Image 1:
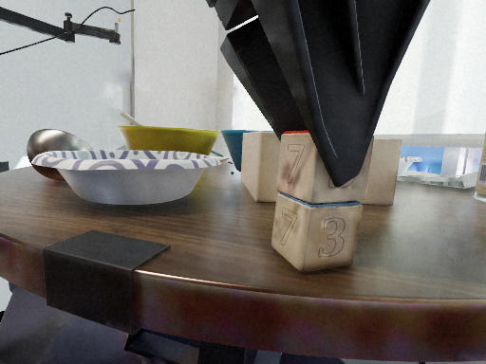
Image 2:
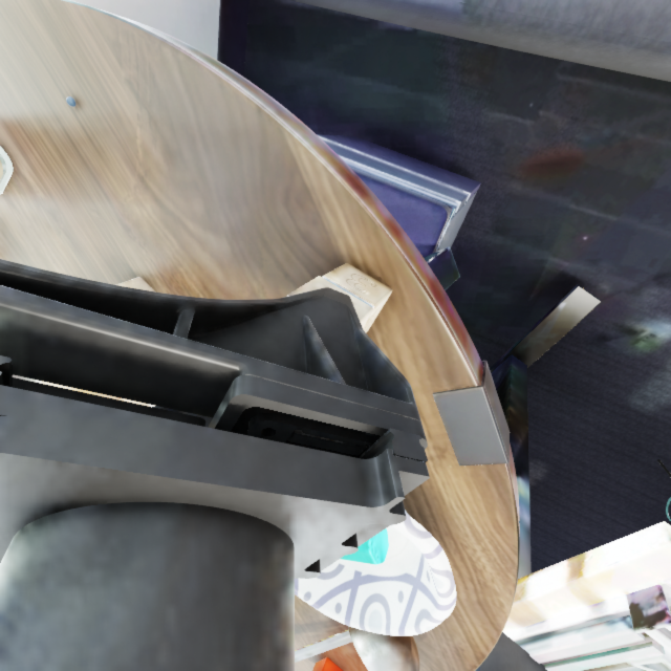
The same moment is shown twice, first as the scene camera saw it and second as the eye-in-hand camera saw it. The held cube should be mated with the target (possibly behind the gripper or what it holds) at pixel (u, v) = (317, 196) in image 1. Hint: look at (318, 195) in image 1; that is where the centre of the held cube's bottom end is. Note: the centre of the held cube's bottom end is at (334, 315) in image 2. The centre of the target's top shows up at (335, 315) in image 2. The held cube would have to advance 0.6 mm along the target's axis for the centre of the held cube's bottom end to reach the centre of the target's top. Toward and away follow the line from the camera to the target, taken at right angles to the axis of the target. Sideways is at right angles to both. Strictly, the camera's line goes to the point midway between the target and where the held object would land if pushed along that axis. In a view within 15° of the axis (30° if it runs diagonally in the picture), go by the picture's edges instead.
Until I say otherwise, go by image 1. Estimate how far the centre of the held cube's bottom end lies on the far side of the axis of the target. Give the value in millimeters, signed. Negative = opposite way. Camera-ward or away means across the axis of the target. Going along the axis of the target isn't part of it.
0

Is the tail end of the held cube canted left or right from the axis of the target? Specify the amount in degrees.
Left, 1.4°

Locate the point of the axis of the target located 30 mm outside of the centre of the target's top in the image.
(323, 132)

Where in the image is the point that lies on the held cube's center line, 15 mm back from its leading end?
(320, 163)

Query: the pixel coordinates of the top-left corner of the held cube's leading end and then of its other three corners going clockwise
(275, 191), (324, 189), (367, 200), (310, 204)

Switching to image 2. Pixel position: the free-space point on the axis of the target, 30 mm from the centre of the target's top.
(306, 342)

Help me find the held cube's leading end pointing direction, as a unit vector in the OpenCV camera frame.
[0.39, -0.44, 0.81]

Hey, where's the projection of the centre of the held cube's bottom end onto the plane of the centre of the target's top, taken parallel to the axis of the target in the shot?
(334, 314)

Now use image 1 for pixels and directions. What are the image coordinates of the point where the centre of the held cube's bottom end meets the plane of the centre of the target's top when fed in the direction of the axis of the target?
(318, 196)
